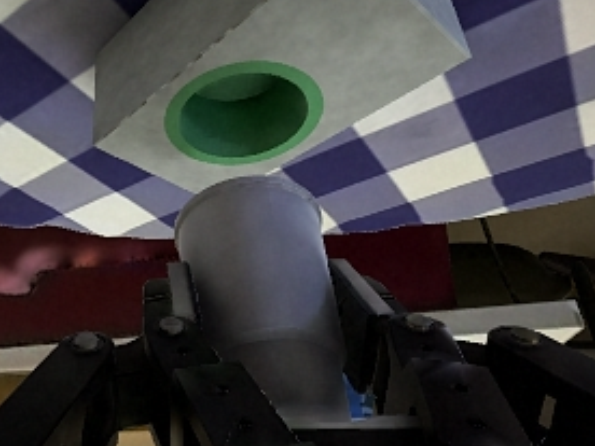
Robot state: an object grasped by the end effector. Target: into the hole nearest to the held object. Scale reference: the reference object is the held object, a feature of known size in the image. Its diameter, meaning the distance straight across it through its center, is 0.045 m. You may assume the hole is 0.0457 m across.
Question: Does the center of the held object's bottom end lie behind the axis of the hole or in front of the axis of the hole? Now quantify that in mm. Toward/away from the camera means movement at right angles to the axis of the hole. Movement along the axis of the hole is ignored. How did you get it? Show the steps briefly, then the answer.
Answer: Leading end at (246, 227), hole at (242, 119)
Gap along the axis ≈ 48.1 mm
Pushed straight in, it lands at (233, 107)
Its miss has a component of 12.7 px toward the viewer
Scale that way ≈ 1.85 px/mm
Offset = 12.7 / 1.85 = 6.9 mm
So: 6.9 mm in front
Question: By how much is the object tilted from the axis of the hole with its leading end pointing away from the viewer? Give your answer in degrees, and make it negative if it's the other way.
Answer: +12
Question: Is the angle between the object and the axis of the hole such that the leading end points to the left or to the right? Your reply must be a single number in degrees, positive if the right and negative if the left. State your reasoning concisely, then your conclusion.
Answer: Leading end at (246, 227)
50 mm back along its center line: (269, 373)
If it were straight, that would be at (262, 387)
The difference has a component of 8.8 px to the right
At about 3.88 px/mm, that's 8.8 / 3.88 = 2.3 mm
Its rear end leans asin(2.3 / 50) = 3° that way, so its leading end points to the left
So: -3
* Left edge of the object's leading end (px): (174, 238)
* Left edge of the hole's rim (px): (179, 129)
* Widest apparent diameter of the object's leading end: 148 px
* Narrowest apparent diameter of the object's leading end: 94 px
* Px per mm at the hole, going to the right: 2.9
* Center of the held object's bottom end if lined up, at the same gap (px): (255, 237)
